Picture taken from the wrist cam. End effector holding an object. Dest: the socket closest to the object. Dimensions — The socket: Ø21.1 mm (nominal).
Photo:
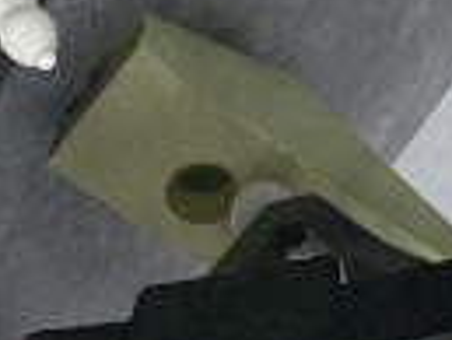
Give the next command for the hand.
Tilt the object's tail end 25° left and 10° farther from the camera, pivoting on its leading end. Move the object 15.3 mm left and 1.7 mm closer to the camera. Then push it straight in.
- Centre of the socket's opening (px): (202, 194)
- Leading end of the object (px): (258, 209)
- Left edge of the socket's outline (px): (165, 196)
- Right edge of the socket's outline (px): (239, 193)
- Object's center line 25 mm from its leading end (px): (306, 244)
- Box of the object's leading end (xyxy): [229, 179, 285, 239]
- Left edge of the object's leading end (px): (229, 217)
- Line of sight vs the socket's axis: 33°
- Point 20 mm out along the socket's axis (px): (202, 236)
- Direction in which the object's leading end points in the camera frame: [-0.50, -0.12, 0.86]
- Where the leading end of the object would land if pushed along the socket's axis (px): (256, 197)
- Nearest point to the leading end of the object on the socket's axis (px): (202, 207)
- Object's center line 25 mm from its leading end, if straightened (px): (264, 265)
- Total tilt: 27°
